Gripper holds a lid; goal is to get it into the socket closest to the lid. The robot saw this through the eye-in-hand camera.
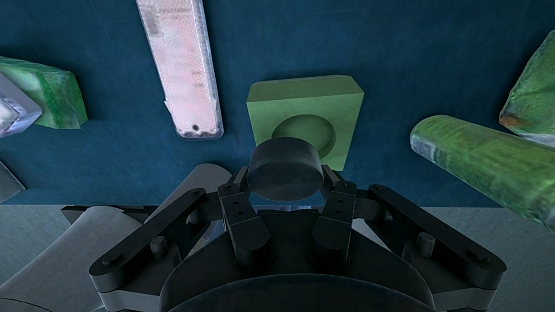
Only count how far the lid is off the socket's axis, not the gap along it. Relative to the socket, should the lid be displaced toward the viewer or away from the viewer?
Away from the viewer
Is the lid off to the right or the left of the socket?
It's off to the left.
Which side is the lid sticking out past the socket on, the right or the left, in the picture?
left
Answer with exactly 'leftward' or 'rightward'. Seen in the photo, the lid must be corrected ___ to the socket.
rightward
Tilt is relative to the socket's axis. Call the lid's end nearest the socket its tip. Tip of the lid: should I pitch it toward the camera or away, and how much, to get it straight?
Away, 4.3°
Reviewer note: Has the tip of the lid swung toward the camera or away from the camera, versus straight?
The tip has swung 4.3° toward the camera.
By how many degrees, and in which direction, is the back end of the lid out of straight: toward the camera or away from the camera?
4.3°, away from the camera
